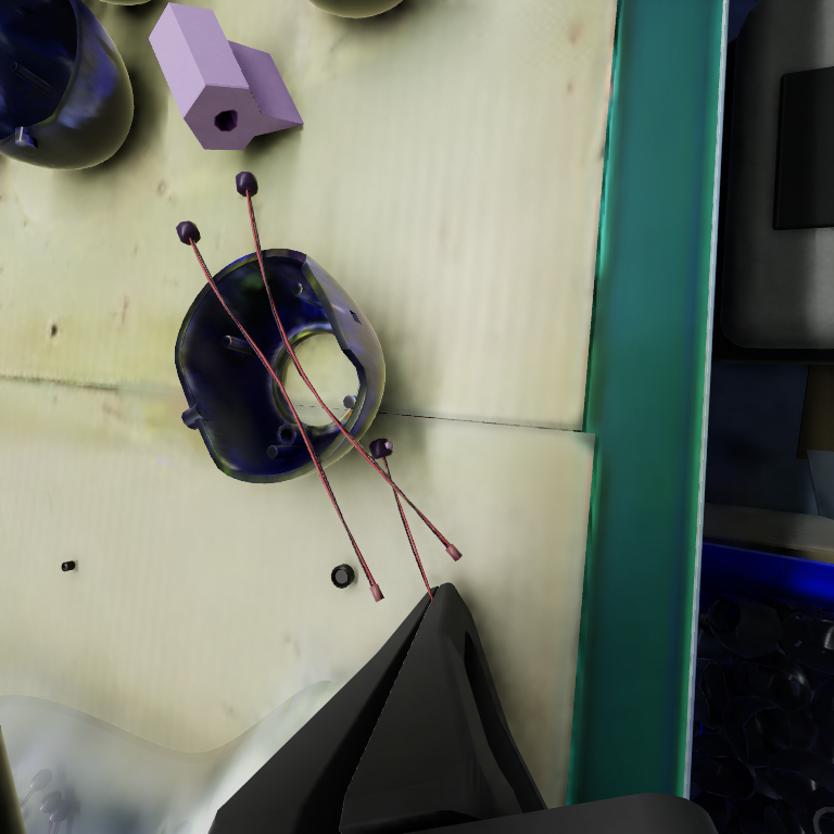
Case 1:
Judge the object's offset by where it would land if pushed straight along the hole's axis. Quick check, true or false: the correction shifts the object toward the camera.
True
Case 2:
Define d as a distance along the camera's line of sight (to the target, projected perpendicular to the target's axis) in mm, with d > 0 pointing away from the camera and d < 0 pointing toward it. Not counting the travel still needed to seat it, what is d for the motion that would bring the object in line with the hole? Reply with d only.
-4.5
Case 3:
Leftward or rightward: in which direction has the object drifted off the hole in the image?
Rightward
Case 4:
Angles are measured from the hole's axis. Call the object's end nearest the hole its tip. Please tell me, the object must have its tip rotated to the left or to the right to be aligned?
To the left.
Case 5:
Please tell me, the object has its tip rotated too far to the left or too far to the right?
Too far to the right.
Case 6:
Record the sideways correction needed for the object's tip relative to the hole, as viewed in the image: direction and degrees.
Left, 6°
